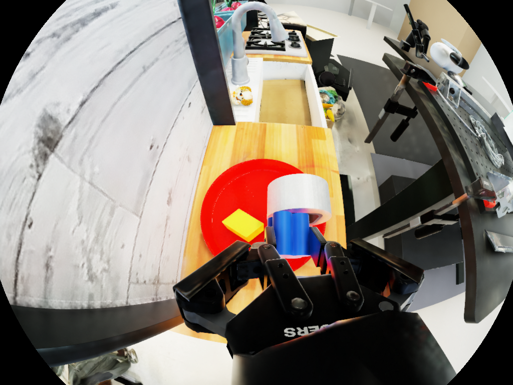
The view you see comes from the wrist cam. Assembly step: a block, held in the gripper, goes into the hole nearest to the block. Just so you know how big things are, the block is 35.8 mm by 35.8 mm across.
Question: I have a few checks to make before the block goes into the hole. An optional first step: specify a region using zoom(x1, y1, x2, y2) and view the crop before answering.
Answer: zoom(230, 150, 370, 290)
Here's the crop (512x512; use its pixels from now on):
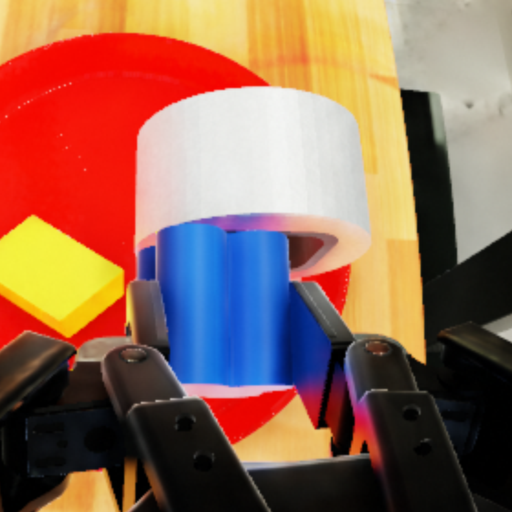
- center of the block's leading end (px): [210, 247]
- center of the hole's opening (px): [253, 254]
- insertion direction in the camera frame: [0.04, -0.91, 0.41]
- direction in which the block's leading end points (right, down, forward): [0.04, -0.91, 0.42]
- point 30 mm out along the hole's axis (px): [255, 352]
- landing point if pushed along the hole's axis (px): [210, 230]

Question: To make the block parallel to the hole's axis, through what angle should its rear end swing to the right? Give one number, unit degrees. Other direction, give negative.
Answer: 0

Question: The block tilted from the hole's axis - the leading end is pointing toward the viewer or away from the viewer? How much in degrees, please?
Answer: 0 degrees

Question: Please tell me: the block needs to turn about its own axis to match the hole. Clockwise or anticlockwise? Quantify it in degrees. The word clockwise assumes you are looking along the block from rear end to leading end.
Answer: 13 degrees anticlockwise

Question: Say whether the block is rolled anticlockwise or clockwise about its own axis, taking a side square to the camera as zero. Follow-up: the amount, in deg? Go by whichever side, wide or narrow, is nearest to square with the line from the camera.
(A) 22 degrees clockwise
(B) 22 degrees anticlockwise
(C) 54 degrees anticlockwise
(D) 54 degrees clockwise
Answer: A

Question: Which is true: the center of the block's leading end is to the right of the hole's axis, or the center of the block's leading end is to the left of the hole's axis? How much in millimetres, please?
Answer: 12.3 mm left

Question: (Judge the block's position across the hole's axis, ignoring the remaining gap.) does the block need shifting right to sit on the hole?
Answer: yes

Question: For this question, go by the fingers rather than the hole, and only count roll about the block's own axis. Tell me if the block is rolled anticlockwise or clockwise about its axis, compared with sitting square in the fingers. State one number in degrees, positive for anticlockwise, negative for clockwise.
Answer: -13

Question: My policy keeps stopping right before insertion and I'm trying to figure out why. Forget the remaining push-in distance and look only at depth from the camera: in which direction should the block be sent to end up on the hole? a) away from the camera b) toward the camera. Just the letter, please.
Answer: a

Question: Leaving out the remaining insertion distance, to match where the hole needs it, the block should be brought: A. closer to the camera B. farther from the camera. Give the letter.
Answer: B
